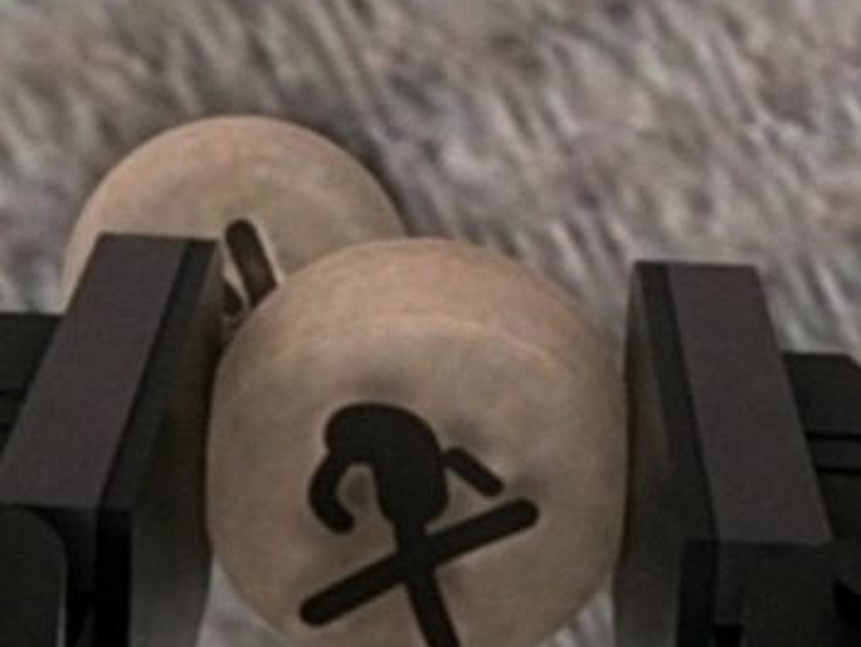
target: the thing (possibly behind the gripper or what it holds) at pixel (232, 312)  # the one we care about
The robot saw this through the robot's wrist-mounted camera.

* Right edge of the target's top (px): (399, 345)
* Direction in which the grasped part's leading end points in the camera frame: [0.03, -0.37, 0.93]
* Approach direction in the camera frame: [0.02, -0.13, 0.99]
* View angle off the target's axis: 16°
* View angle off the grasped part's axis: 32°
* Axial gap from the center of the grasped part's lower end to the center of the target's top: 29.6 mm
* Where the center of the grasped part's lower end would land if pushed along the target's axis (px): (429, 277)
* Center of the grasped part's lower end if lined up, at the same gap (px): (187, 447)

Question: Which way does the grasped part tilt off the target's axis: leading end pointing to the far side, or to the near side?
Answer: Near side

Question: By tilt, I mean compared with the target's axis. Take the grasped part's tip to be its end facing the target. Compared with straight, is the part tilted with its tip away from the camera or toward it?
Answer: It's tilted with its tip toward the camera.

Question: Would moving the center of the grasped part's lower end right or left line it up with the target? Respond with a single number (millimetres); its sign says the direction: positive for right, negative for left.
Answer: -13.0

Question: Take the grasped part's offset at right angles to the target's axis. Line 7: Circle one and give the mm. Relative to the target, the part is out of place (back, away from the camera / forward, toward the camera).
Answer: Forward, toward the camera, 5.2 mm

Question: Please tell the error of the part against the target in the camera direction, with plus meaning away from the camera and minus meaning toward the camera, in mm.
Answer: -5.2 mm
